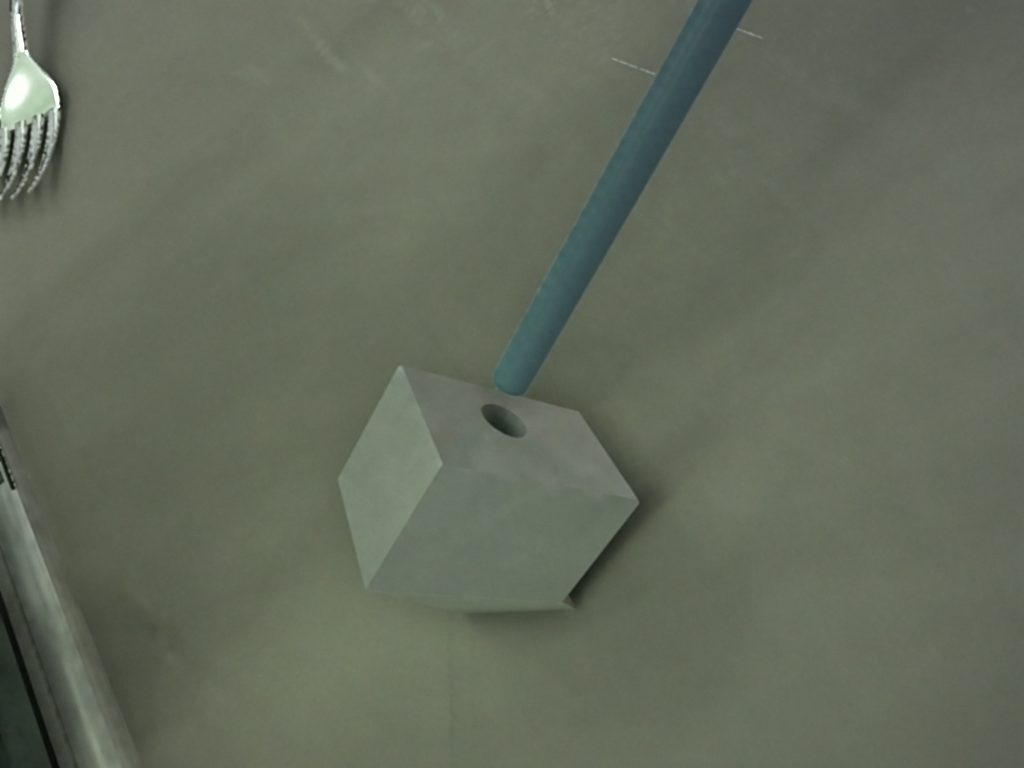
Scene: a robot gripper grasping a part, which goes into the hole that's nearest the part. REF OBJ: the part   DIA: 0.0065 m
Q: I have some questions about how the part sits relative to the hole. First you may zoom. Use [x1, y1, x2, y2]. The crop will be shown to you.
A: [400, 210, 690, 500]
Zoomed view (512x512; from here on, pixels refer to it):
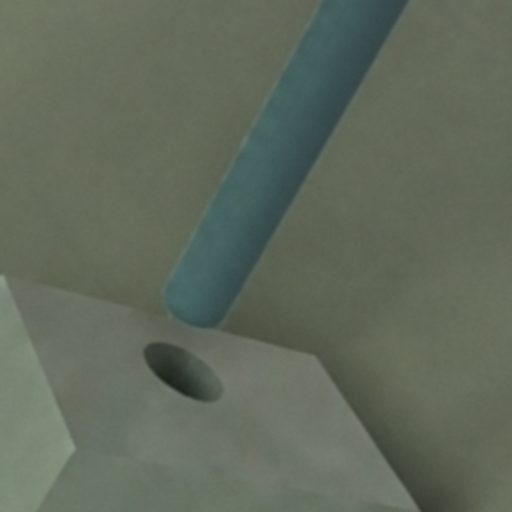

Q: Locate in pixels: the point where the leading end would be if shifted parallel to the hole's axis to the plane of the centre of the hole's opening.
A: x=158, y=362

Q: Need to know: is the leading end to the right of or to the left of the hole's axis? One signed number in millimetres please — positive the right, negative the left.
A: -2.6

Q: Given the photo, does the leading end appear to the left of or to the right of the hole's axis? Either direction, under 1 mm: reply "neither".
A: Left

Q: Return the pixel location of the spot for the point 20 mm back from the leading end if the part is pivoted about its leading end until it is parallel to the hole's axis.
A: x=297, y=139

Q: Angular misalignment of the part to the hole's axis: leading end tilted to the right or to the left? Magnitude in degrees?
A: 2° right

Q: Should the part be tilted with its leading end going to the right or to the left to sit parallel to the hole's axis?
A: Left

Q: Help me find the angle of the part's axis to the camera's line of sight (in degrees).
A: 63

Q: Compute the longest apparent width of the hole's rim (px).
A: 92

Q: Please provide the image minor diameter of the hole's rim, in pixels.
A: 41

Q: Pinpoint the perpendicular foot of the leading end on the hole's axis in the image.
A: x=214, y=323

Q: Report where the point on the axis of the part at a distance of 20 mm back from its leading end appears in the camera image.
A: x=287, y=138

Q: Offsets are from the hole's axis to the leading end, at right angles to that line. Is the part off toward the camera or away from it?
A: toward

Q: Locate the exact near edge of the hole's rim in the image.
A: x=173, y=389

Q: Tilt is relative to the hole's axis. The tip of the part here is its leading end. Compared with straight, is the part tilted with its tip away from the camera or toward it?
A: It's tilted with its tip away from the camera.

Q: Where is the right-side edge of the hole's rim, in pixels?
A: x=222, y=396

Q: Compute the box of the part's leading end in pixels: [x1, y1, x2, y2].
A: [157, 292, 219, 336]

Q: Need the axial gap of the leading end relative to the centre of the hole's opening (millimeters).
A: 6.1

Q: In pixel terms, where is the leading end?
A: x=188, y=314

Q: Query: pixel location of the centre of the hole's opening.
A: x=183, y=371

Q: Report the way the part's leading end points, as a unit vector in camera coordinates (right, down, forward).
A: [-0.44, 0.78, 0.45]
